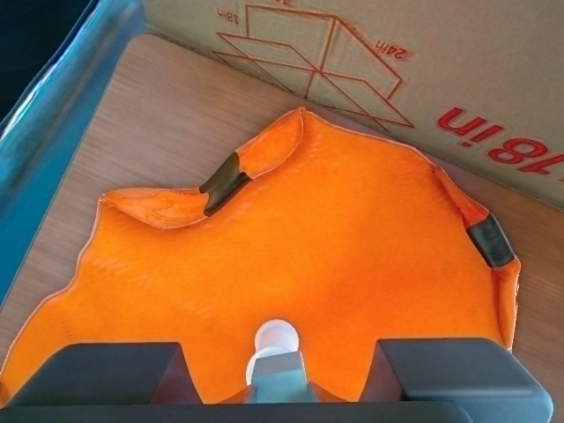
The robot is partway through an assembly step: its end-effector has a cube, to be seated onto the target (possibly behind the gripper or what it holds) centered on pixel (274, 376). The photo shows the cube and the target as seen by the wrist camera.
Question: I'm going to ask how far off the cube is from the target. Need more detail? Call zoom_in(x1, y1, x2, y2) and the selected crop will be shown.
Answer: zoom_in(200, 293, 330, 423)
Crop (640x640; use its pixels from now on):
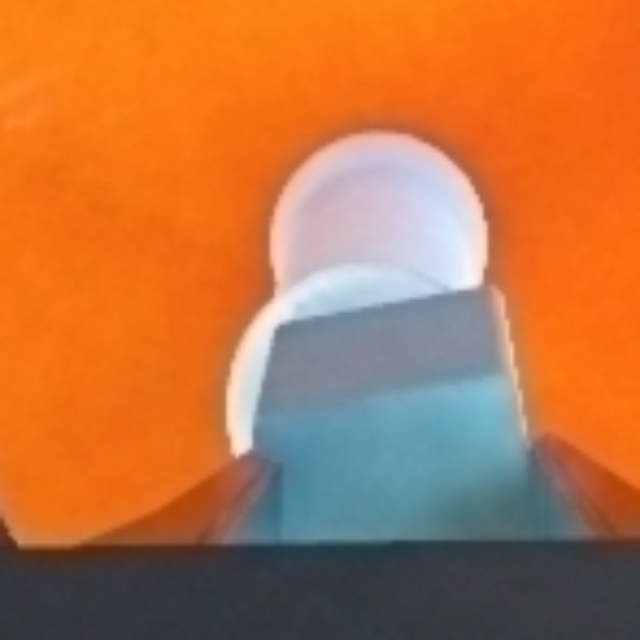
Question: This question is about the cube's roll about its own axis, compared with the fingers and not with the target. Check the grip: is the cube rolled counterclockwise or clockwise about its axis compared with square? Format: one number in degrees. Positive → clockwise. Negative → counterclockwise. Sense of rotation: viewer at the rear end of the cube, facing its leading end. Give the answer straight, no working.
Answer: -9
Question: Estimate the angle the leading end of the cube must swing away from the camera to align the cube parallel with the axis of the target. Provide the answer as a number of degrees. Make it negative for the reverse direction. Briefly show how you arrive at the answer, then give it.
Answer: If it were straight, the cube would be seen about 25° from end-on
It's seen about 24° from end-on
Its rear end leans 25 - 24 = 1° towards the camera, so its leading end points away from the camera
So: -1
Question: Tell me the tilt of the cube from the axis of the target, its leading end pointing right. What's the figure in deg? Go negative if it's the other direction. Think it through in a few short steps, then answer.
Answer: Leading end at (404, 413)
20 mm back along its center line: (403, 515)
If it were straight, that would be at (403, 520)
The difference has a component of 0.2 px left
At about 11.17 px/mm, that's 0.2 / 11.17 = 0.0 mm
Its rear end leans asin(0.0 / 20) = 0° that way
So: 0
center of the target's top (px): (367, 410)
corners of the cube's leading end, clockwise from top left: (271, 320), (498, 278), (539, 508), (309, 551)
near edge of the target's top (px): (372, 265)
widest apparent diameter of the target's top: 291 px
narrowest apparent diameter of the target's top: 281 px
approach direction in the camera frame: [0.00, 0.07, 1.00]
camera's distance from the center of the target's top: 17.4 cm
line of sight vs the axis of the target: 25°
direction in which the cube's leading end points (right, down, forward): [0.00, 0.09, 1.00]
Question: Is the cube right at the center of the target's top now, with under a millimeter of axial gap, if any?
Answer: yes
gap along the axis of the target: 0.5 mm
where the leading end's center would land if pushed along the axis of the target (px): (404, 411)
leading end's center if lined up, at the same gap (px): (366, 413)
